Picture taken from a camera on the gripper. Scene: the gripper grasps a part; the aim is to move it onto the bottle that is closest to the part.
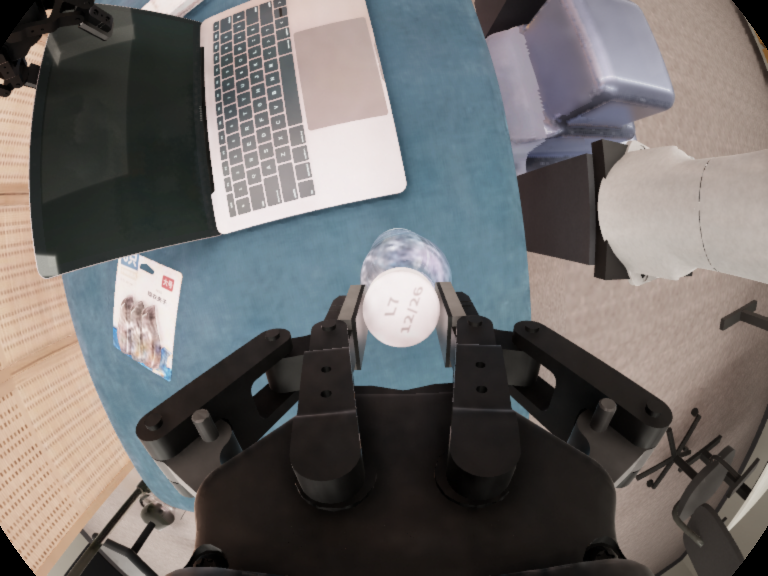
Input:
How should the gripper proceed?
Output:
Swing the part's back end 2 degrees right and 4 degrees down in the image, pivoting on its leading end. Shift the part 5.7 mm right. Then slide it straight on.
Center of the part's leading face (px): (401, 302)
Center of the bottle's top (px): (410, 295)
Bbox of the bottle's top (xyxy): [385, 270, 435, 319]
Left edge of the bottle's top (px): (384, 295)
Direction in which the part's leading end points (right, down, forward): [0.04, -0.13, 0.99]
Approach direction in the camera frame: [0.00, -0.20, 0.98]
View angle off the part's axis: 10 degrees
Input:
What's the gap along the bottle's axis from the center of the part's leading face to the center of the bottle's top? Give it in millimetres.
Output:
Hard to tell from nearly end-on: probably 11 to 28 mm. A look from the side would help.
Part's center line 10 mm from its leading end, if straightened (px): (402, 308)
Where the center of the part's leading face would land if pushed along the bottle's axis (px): (399, 295)
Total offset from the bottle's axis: 5.7 mm
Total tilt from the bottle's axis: 4 degrees
